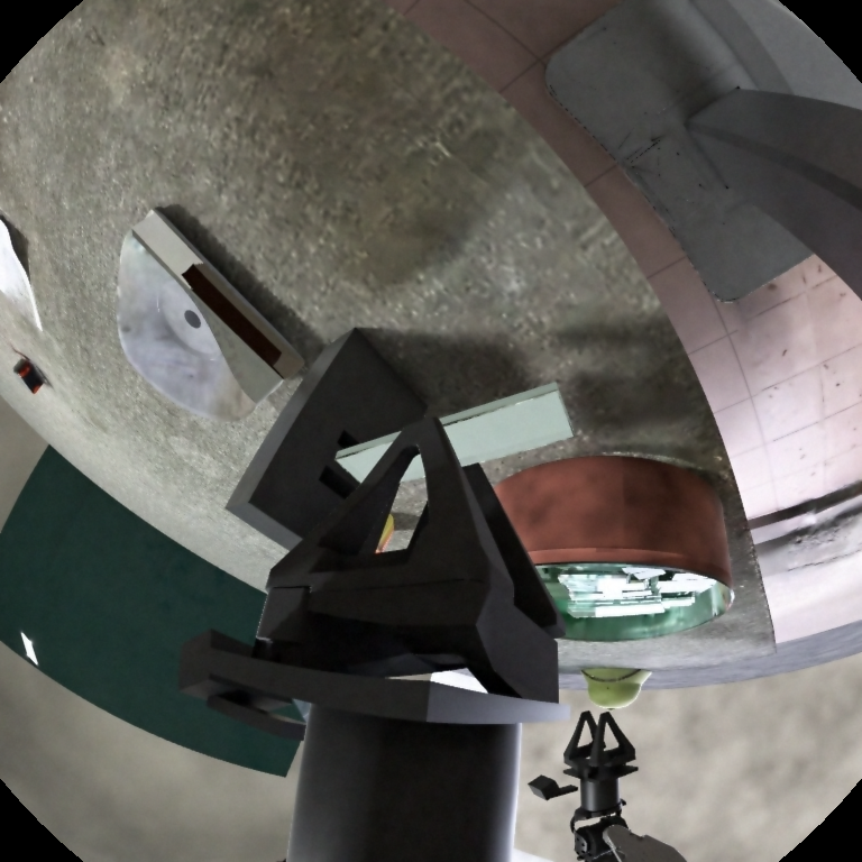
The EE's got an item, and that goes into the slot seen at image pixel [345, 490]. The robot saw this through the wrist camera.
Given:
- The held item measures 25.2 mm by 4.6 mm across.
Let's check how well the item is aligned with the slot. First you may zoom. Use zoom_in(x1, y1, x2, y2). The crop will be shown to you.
zoom_in(270, 340, 550, 620)
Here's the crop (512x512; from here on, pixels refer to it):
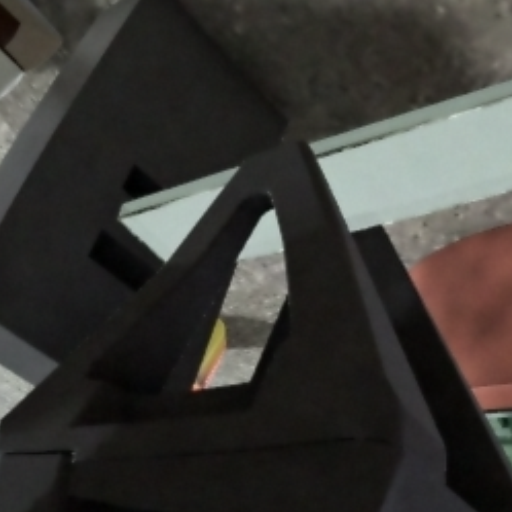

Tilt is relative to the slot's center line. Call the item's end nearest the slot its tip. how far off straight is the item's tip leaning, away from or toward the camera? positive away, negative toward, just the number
-13°

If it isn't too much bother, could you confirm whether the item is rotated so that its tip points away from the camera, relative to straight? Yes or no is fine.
No

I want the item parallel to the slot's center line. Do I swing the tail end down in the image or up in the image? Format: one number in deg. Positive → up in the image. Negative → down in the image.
-1

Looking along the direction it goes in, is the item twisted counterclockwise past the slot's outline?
Yes.

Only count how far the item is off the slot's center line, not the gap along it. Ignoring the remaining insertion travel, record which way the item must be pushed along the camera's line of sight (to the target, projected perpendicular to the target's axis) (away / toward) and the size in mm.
Toward, 2.5 mm

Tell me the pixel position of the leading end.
(151, 241)

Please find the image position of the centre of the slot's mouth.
(136, 274)

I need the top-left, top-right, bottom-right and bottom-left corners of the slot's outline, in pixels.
(101, 228), (181, 291), (170, 318), (87, 256)

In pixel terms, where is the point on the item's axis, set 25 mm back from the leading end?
(234, 218)

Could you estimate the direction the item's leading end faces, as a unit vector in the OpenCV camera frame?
[-0.87, 0.27, 0.41]

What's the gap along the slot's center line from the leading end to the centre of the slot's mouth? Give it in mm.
5.7 mm

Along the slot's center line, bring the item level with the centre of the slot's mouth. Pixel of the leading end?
(137, 244)
